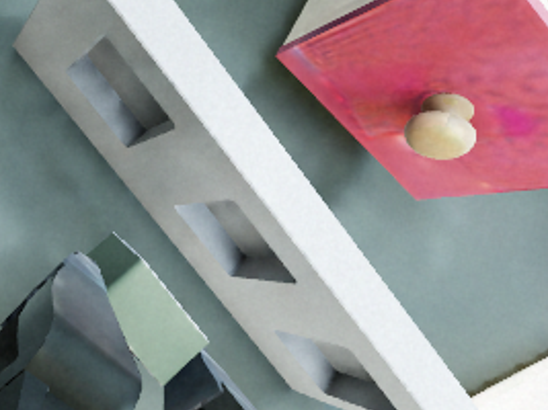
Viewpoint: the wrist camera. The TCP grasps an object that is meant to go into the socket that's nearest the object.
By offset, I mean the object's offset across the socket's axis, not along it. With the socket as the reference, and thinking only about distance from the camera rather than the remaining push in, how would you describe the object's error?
Closer to the camera than the target
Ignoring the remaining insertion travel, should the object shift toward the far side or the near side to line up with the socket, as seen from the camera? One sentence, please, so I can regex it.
It should shift toward the far side.
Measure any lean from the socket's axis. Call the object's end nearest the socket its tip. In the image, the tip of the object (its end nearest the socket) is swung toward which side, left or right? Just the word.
right
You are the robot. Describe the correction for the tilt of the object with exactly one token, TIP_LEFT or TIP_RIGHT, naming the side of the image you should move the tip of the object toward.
TIP_LEFT
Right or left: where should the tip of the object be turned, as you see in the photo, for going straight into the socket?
left
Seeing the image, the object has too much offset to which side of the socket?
The left
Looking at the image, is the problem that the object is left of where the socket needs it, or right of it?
It's left of it.
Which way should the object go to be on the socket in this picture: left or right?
right
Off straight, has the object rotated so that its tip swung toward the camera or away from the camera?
Toward the camera
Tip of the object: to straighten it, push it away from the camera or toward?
Away
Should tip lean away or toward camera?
away
